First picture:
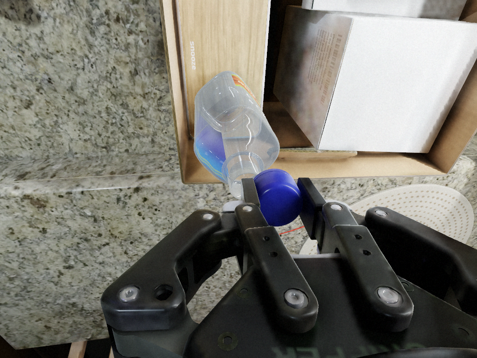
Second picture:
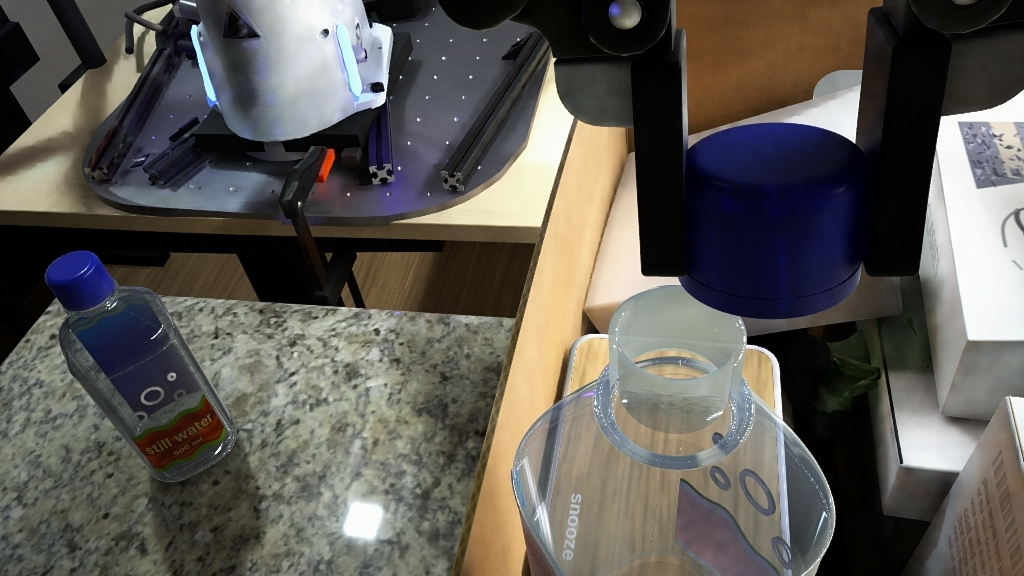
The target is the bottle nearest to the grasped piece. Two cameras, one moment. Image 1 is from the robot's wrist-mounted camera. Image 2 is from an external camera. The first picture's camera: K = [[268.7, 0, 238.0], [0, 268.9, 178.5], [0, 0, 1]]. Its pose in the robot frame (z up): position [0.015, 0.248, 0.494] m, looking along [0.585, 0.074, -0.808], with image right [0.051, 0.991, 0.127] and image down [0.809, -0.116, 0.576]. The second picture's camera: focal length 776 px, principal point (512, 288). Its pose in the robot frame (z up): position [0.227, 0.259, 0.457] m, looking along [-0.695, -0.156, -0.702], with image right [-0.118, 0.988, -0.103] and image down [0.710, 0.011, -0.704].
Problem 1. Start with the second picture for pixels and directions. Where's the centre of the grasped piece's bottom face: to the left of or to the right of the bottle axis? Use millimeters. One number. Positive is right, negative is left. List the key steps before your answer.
Leading end at (765, 269), bottle at (676, 332)
Gap along the axis ≈ 12.5 mm
Pushed straight on, it lands at (756, 317)
Its miss has a component of 77.8 px right
Scale that way ≈ 5.56 px/mm
Offset = 77.8 / 5.56 = 14.0 mm
=> 14.0

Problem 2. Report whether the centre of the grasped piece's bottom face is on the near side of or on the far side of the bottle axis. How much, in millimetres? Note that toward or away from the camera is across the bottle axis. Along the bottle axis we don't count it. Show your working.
The second picture: leading end at (765, 269), bottle at (676, 332)
The first picture: leading end at (272, 190), bottle at (247, 186)
Let g be the gap along the axis, d the offset away from the second picture's camera, and s the offset to the right in the second picture
s ≈ 14.0 mm
In the second picture it looks 12.4 mm out along the axis: 0.66 g + 0.75 d - 0.05 s = 12.4
In the first picture it looks 6.4 mm out along the axis: 0.62 g - 0.75 d + 0.25 s = 6.4
Solving: g = 12.5 mm, d = 6.5 mm
=> Far side, 6.5 mm

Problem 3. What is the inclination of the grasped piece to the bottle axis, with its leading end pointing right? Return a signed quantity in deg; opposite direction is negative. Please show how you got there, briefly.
Leading end at (765, 269)
20 mm back along its center line: (769, 164)
If it were straight, that would be at (781, 177)
The difference has a component of 11.9 px left
At about 6.59 px/mm, that's 11.9 / 6.59 = 1.8 mm
Its rear end leans asin(1.8 / 20) = 5° that way, so its leading end points right
=> 5

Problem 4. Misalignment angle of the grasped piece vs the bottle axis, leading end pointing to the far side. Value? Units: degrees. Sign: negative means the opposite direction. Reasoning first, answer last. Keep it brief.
If it were straight, the grasped piece would be seen about 47° from end-on
It's seen about 57° from end-on
Its rear end leans 57 - 47 = 10° to the far side, so its leading end points to the near side
=> -10
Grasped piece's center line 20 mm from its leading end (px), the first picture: (278, 205)
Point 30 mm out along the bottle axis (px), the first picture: (254, 216)
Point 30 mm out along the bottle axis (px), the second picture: (685, 207)
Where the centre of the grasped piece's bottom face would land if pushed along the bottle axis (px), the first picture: (268, 179)

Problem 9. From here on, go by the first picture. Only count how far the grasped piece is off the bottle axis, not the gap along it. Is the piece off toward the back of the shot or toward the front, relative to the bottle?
Toward the front

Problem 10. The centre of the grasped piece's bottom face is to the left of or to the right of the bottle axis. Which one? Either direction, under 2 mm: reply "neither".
Right
